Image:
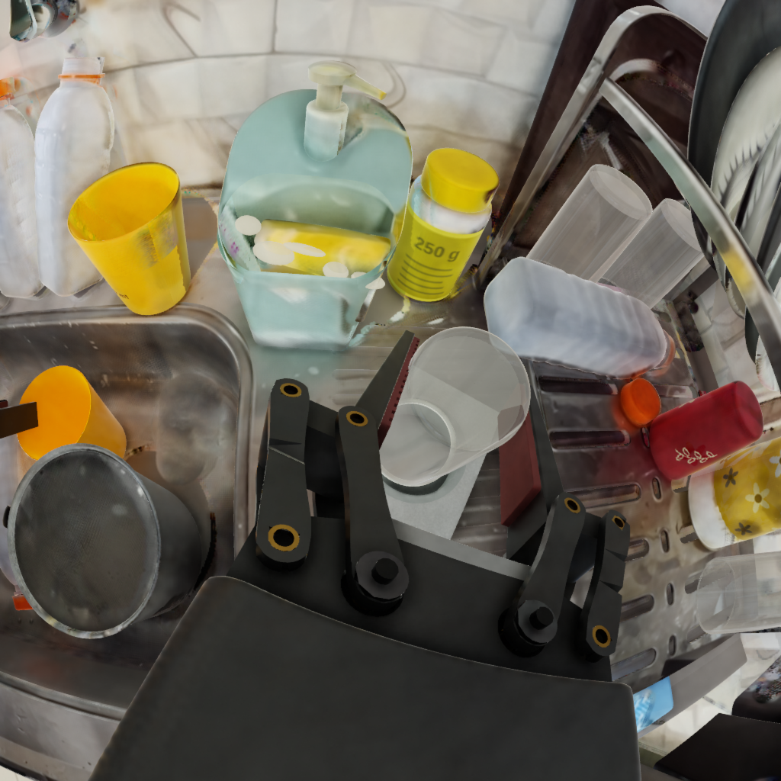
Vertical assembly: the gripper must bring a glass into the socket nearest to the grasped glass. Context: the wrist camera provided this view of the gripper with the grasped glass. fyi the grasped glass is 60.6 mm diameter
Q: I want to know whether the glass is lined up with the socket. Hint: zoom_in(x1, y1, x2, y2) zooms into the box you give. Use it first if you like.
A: zoom_in(320, 260, 610, 550)
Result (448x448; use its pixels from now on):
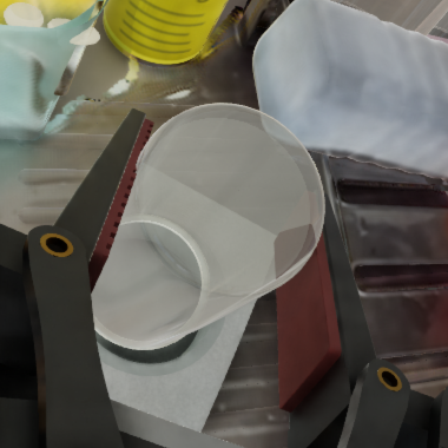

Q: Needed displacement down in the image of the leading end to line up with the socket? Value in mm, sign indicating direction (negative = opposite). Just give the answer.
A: 3.0

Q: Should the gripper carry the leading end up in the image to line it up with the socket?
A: No

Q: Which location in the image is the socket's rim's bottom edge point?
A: (148, 363)

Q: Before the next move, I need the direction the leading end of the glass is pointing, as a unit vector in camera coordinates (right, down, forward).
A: [-0.13, 0.29, 0.95]

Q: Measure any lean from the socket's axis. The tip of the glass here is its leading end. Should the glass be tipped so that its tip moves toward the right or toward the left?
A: Its tip should move toward the left.

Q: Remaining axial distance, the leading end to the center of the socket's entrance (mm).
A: 4.9 mm

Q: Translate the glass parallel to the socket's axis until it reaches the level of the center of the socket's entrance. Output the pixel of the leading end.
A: (139, 284)

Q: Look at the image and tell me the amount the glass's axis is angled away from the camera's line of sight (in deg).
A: 14

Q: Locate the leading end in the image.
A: (142, 281)

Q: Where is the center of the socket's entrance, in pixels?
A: (147, 291)

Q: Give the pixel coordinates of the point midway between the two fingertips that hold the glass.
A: (217, 182)

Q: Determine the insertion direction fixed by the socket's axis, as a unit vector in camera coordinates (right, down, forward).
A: [-0.19, 0.40, 0.89]

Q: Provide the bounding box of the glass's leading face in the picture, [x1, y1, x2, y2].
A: [73, 215, 208, 349]

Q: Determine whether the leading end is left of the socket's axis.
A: Yes

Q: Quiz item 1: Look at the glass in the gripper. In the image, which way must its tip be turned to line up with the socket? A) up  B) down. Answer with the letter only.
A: B

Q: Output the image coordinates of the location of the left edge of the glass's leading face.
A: (73, 278)

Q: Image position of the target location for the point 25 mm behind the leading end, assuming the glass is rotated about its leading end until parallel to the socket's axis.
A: (157, 263)
